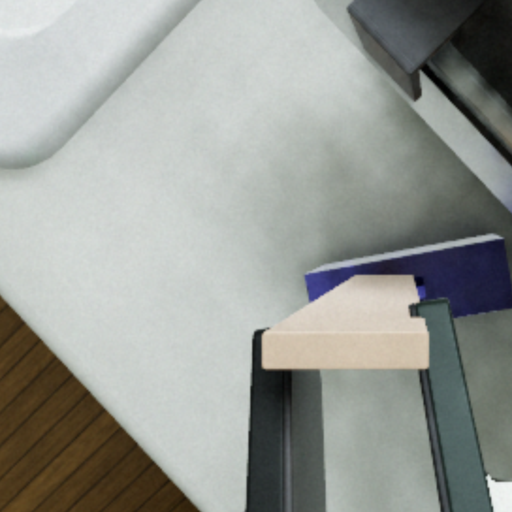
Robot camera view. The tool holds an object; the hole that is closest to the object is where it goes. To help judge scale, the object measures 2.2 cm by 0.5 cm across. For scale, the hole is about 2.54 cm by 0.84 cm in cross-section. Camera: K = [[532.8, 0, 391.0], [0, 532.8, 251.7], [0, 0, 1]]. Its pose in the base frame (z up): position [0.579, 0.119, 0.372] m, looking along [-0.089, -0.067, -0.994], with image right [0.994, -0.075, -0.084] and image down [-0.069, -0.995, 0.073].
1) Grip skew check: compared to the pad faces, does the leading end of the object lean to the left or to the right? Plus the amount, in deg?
0 deg
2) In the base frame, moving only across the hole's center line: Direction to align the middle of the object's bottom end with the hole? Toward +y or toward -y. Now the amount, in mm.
-y, 5.0 mm
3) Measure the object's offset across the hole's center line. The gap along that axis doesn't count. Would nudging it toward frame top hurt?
Yes
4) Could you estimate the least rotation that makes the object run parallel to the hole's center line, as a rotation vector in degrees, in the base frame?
[3, -4, 0]
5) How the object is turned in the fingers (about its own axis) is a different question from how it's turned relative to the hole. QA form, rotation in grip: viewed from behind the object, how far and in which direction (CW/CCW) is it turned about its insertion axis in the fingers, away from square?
9° CW
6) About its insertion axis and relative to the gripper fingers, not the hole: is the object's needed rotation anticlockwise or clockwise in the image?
anticlockwise
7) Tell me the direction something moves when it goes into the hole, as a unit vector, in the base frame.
[0.00, 0.00, -1.00]
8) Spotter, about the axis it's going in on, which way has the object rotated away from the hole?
Clockwise
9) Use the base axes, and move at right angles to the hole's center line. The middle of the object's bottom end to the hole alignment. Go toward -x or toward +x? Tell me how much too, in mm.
+x, 2.4 mm
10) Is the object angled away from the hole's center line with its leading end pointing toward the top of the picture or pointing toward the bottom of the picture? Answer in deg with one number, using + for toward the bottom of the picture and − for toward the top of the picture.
3
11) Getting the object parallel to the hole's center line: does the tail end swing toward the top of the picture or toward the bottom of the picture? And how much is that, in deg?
down, 3 deg
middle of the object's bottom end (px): [384, 281]
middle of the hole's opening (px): [392, 292]
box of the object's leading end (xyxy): [355, 274, 413, 288]
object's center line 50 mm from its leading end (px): [377, 293]
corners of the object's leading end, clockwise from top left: [355, 274], [413, 274], [413, 287], [355, 288]
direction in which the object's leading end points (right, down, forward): [0.02, -0.01, 1.00]
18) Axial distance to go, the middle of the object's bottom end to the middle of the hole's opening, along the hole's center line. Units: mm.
Hard to tell when looking along the axis: probably 0 to 13 mm. A look from the side would settle it.
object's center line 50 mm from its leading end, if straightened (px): [366, 303]
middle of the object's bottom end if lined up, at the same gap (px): [391, 293]
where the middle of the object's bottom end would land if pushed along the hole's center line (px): [384, 280]
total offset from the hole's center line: 5.5 mm
